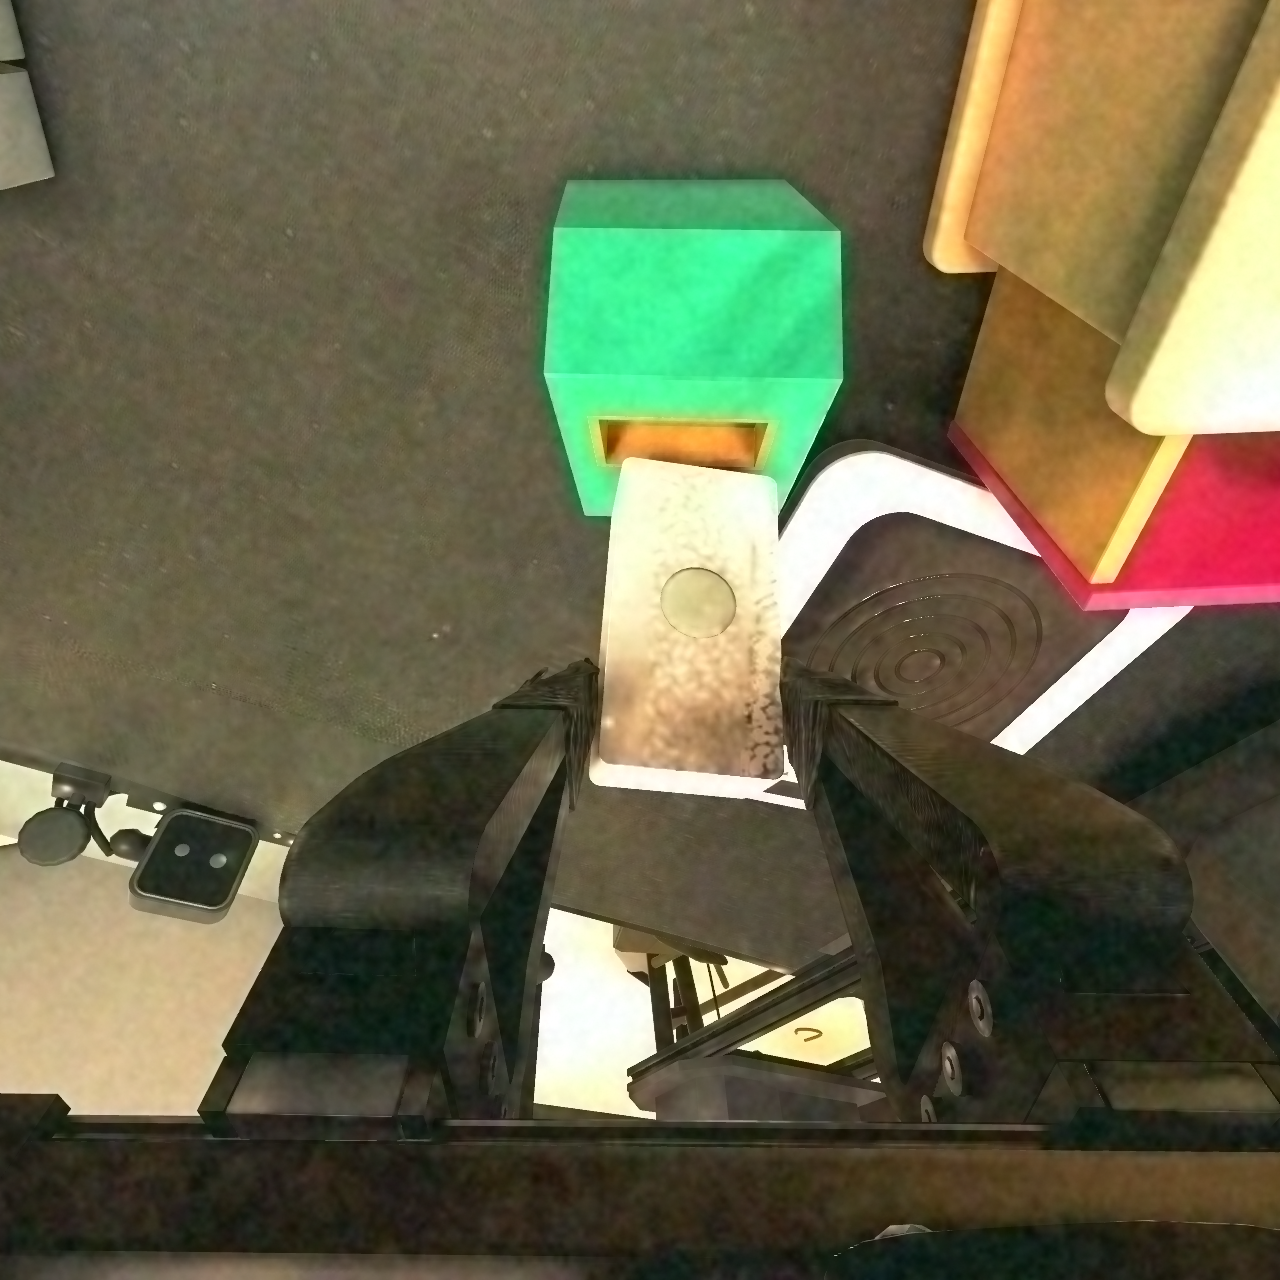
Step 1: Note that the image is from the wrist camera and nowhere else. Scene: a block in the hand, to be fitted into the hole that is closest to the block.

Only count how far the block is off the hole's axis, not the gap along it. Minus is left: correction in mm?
-3 mm
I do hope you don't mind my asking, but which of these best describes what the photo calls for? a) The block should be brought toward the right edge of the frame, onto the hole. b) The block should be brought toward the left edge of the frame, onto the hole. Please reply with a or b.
b
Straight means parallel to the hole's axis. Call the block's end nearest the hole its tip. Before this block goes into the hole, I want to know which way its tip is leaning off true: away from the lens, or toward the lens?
Away from the lens
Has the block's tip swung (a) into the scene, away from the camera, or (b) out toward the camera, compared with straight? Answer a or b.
a
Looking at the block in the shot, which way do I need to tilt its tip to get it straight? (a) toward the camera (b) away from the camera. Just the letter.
a
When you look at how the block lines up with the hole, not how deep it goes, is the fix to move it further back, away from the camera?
No
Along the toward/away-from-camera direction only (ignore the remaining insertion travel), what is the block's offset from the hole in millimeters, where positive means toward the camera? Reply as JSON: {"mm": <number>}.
{"mm": -9}
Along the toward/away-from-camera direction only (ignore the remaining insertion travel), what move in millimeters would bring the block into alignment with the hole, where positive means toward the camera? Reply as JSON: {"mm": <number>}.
{"mm": 9}
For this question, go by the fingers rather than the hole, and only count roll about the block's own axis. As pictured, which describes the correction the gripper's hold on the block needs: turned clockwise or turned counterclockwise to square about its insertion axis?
It needs to be turned counterclockwise.
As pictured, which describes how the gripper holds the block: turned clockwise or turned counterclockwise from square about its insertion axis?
It's held turned clockwise from square.
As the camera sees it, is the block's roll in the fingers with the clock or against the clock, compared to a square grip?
with the clock
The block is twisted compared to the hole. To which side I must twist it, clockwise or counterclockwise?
Counterclockwise
